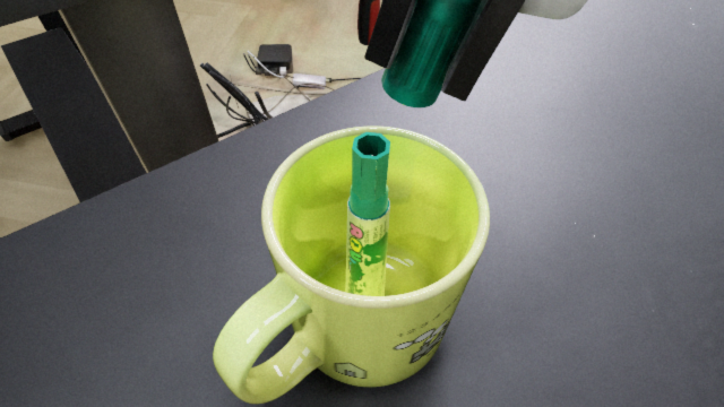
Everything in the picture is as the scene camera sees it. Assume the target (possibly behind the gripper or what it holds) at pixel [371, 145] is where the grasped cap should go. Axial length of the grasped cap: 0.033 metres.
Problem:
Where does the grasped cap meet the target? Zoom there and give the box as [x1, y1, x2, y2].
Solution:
[280, 0, 550, 270]
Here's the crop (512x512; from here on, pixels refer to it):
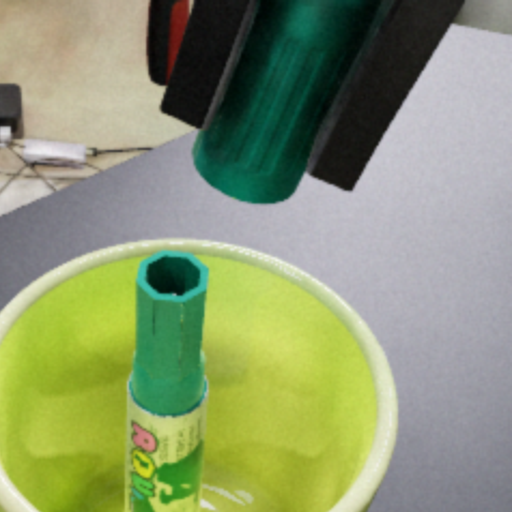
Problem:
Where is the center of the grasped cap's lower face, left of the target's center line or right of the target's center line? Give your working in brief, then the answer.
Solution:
Leading end at [244, 165], target at [172, 275]
Gap along the axis ≈ 23.1 mm
Pushed straight on, it lands at [231, 274]
Its miss has a component of 58.7 px right
Scale that way ≈ 5.78 px/mm
Offset = 58.7 / 5.78 = 10.2 mm
=> Right
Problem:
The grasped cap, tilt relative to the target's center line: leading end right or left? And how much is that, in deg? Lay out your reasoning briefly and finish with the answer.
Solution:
Leading end at [244, 165]
20 mm back along its center line: [294, 51]
If it were straight, that would be at [259, 42]
The difference has a component of 35.3 px right
At about 7.54 px/mm, that's 35.3 / 7.54 = 4.7 mm
Its rear end leans asin(4.7 / 20) = 14° that way, so its leading end points left
=> Left, 14 degrees
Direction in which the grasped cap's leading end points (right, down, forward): [-0.25, 0.56, 0.79]
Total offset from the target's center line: 10.2 mm
